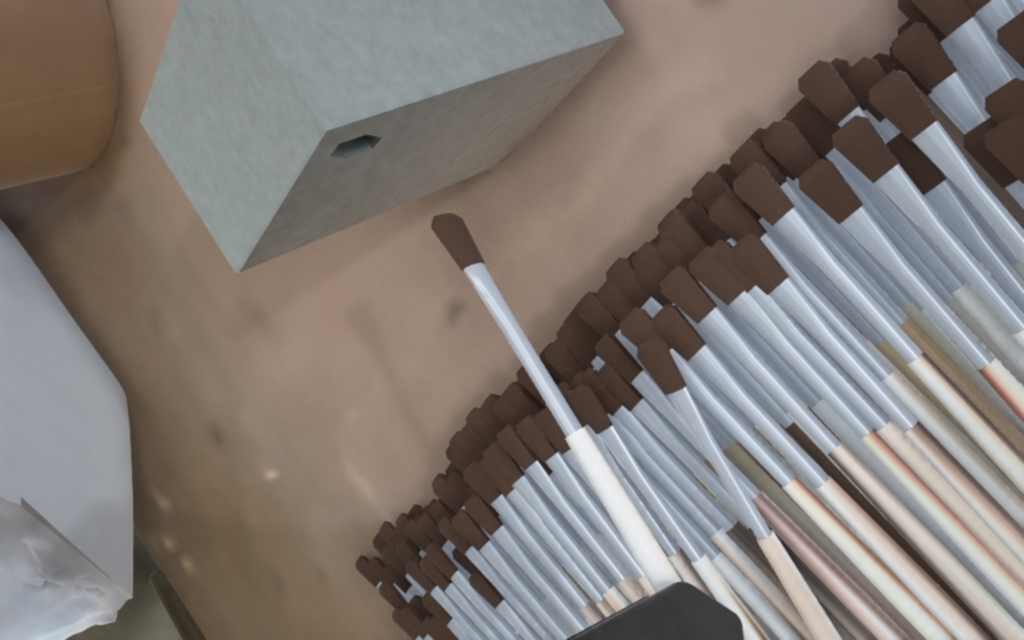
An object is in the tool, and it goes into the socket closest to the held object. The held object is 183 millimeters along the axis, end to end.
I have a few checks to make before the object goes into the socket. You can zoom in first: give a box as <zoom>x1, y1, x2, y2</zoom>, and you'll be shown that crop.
<zoom>270, 60, 580, 370</zoom>
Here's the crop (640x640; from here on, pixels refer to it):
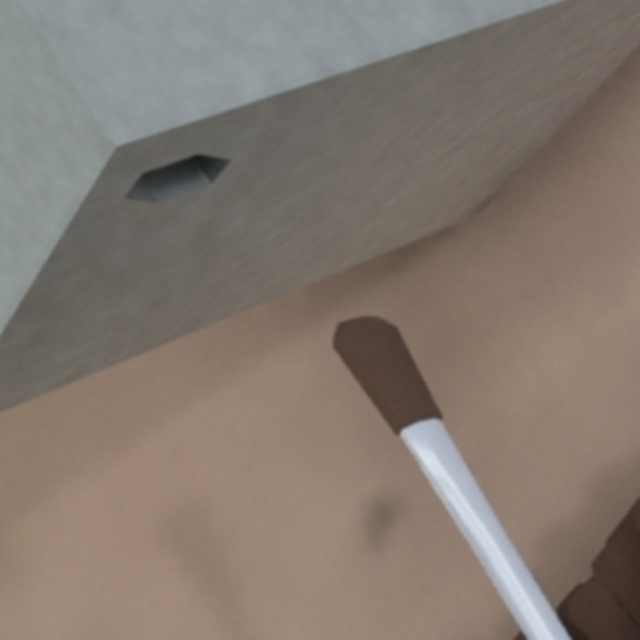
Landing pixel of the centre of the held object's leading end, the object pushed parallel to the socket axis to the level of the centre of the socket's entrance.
(252, 163)
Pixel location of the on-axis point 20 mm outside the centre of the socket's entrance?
(320, 397)
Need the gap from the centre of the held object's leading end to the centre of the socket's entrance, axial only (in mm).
15.2
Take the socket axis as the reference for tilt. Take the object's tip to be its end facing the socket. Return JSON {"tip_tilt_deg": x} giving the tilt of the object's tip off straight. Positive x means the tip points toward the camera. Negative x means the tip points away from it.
{"tip_tilt_deg": -7}
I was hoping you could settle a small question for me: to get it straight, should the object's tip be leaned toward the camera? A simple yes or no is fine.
Yes
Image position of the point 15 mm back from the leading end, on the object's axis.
(452, 479)
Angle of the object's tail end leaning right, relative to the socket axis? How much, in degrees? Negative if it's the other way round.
-2
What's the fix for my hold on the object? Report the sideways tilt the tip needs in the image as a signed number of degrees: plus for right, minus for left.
-2°
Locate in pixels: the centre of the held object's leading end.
(355, 321)
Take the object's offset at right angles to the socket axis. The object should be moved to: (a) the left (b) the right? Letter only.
a
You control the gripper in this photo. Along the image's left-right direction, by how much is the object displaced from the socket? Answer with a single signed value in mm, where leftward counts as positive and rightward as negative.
-5.4 mm
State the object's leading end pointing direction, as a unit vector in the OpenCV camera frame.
[-0.51, -0.84, 0.20]
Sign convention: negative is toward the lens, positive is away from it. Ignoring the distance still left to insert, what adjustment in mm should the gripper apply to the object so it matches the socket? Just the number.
-6.7
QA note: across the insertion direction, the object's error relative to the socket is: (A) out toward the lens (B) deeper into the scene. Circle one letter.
B
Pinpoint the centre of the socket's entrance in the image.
(178, 178)
